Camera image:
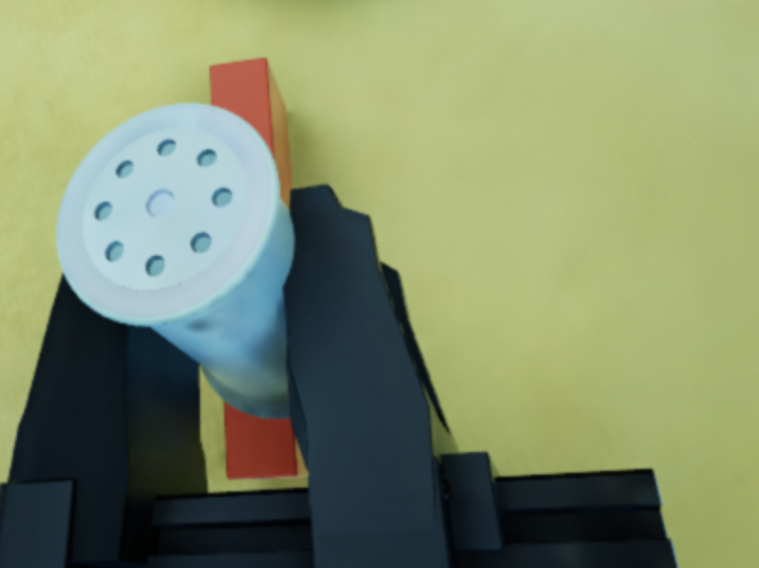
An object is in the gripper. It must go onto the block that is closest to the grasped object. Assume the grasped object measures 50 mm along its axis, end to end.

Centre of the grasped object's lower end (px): [280, 328]
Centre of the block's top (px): [248, 247]
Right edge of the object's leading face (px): [368, 321]
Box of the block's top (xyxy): [208, 55, 298, 480]
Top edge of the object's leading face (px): [281, 245]
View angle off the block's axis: 18°
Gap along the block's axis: 24 mm
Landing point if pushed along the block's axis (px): [300, 347]
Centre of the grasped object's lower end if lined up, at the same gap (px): [222, 215]
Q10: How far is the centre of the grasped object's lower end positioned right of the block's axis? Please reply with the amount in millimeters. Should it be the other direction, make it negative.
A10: 10
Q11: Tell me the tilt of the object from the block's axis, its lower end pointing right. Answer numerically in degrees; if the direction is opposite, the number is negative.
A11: 7
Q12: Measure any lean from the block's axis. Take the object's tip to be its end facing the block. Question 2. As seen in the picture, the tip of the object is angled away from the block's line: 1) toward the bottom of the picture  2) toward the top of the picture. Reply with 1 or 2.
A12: 1
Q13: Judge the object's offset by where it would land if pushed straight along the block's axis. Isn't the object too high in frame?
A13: No
